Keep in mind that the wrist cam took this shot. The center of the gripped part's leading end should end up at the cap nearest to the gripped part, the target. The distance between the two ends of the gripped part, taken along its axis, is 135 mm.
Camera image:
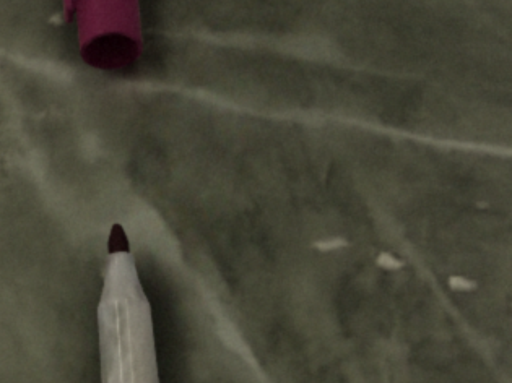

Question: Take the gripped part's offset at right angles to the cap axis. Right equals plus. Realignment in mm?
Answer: 1.8 mm
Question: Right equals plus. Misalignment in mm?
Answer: -1.8 mm
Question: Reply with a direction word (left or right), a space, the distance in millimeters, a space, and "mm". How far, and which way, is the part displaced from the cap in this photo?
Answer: left 1.8 mm
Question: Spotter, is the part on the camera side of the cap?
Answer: Yes
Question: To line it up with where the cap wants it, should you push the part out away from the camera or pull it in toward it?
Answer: Push out
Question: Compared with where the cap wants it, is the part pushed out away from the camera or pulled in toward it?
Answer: Pulled in
